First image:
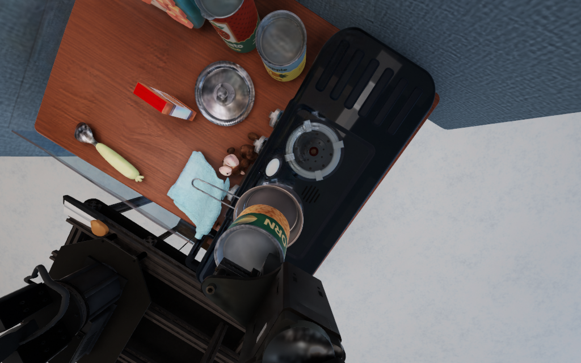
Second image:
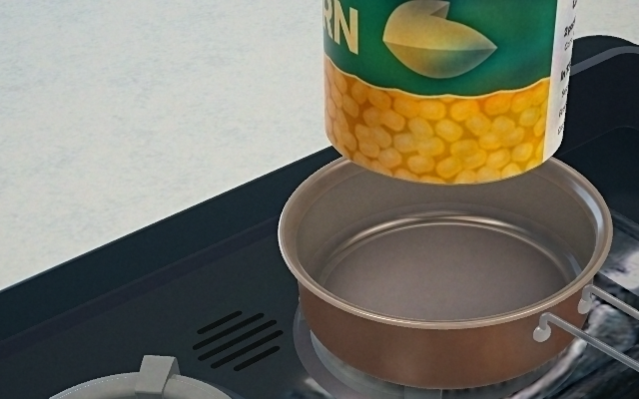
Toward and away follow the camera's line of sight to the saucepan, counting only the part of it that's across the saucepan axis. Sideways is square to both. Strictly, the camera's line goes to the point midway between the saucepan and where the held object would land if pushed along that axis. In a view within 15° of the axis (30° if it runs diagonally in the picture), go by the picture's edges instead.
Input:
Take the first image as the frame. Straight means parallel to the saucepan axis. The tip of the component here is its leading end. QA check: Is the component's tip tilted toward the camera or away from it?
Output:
The tip is tilted 5° toward the camera.
